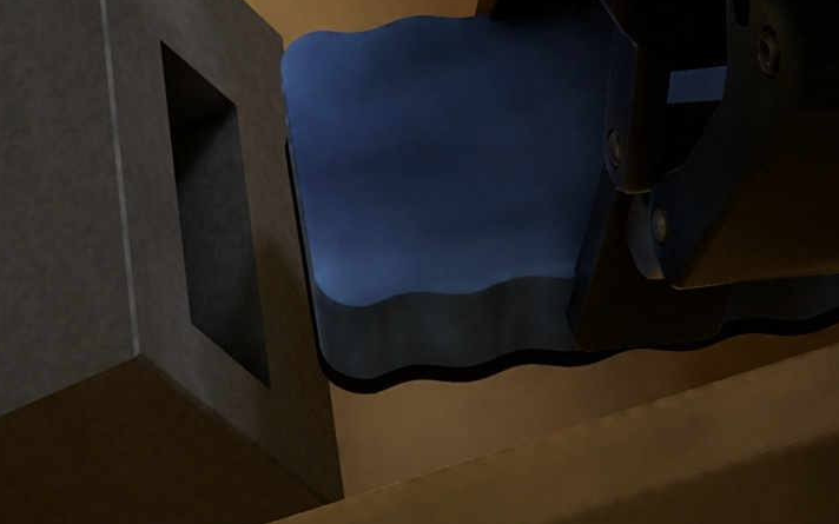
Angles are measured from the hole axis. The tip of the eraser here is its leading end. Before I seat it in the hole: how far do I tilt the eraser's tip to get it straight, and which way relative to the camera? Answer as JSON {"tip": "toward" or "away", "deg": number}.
{"tip": "away", "deg": 22.8}
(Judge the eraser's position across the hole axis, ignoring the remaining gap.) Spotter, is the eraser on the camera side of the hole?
Yes
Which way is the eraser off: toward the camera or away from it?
Toward the camera, 8 mm.
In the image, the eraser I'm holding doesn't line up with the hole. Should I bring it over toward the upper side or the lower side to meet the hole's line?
upper
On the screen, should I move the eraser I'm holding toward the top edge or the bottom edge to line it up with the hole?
top
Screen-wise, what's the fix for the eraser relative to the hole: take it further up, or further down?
Take it further up on the screen.
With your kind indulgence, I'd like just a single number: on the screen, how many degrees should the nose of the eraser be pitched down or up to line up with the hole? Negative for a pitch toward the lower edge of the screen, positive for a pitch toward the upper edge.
-16.3°
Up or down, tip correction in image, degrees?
Down 16.3°
